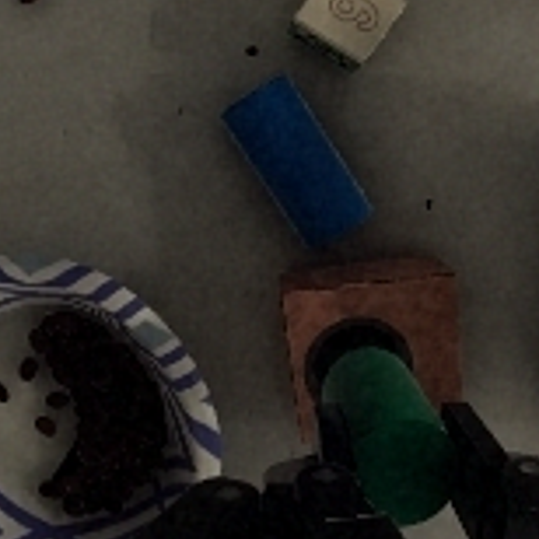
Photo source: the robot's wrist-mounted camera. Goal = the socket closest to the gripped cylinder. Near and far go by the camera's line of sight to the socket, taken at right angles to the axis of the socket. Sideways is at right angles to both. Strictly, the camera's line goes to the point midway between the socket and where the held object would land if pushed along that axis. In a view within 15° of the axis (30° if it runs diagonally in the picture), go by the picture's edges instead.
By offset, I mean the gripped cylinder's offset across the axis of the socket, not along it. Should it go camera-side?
No.
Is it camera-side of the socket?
Yes.
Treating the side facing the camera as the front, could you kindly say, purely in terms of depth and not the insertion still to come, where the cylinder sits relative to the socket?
In front of it
